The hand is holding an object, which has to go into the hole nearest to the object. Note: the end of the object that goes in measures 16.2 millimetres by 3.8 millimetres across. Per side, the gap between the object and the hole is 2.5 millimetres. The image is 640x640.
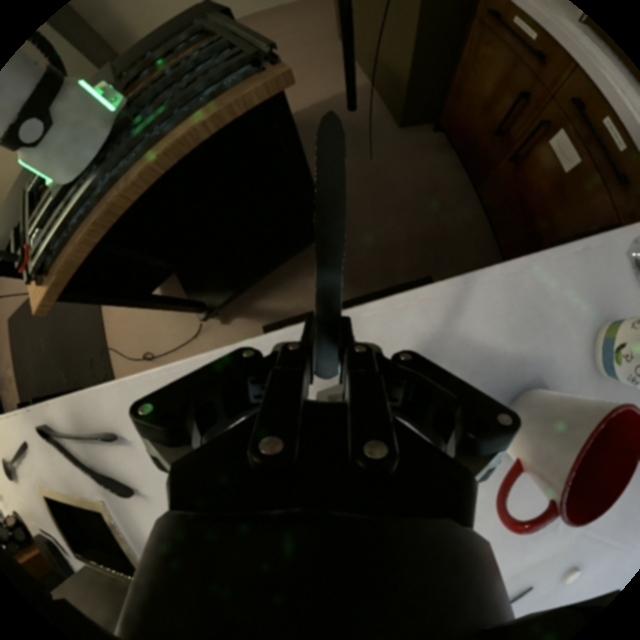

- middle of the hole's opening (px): (344, 396)
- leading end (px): (326, 379)
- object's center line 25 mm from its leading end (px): (327, 340)
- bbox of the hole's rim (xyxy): [327, 391, 360, 401]
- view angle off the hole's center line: 62°
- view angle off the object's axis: 61°
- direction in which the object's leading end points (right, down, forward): [-0.02, 0.96, 0.29]
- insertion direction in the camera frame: [0.16, 0.96, 0.21]
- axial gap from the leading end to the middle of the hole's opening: 13 mm
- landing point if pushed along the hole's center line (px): (329, 398)

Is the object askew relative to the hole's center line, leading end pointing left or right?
left

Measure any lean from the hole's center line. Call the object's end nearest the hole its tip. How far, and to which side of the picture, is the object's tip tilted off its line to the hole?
10° to the left

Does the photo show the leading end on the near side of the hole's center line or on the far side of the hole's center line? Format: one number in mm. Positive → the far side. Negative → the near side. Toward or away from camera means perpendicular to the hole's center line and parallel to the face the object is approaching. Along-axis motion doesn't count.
1

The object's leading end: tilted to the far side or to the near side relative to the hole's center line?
far side

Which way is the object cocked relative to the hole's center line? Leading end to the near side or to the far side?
far side

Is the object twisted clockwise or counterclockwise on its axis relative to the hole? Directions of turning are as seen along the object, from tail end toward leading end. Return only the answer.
counterclockwise

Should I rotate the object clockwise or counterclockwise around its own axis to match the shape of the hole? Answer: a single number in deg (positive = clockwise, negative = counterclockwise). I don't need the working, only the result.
11
